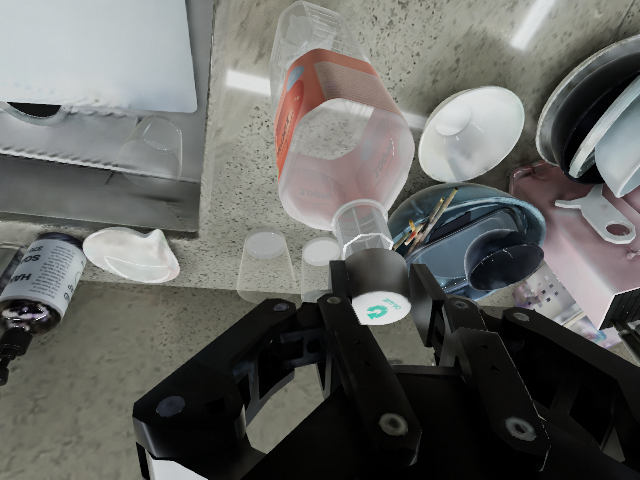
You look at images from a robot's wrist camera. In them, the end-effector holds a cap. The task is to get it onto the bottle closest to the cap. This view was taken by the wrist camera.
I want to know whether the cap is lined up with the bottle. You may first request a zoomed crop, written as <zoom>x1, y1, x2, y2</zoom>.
<zoom>320, 220, 430, 330</zoom>
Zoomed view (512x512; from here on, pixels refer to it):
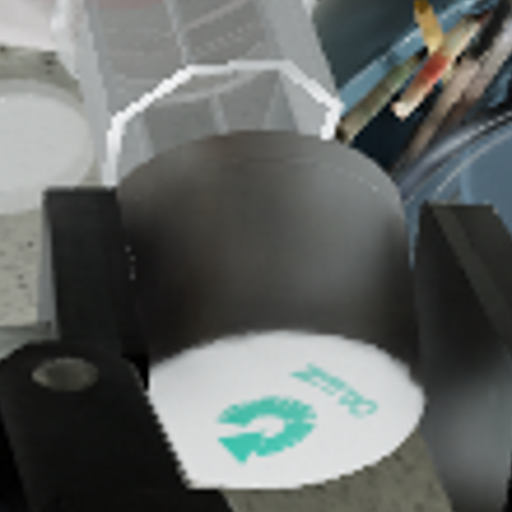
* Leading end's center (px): [247, 227]
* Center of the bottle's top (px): [220, 144]
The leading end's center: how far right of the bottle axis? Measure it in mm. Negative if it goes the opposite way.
0.2
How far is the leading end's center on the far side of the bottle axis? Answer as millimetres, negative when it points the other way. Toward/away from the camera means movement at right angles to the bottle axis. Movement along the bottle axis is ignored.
0.4
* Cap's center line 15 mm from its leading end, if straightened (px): [281, 343]
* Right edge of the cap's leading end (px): [403, 203]
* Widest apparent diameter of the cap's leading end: 309 px
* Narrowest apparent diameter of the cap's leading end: 188 px
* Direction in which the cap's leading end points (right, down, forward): [0.02, -0.74, 0.67]
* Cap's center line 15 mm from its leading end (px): [259, 345]
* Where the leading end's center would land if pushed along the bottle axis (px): [223, 145]
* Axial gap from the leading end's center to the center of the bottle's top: 11.9 mm
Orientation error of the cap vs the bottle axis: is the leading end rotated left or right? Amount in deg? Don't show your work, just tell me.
9 degrees right
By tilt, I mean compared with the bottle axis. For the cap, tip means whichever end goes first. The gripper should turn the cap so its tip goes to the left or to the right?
So the tip goes to the left.
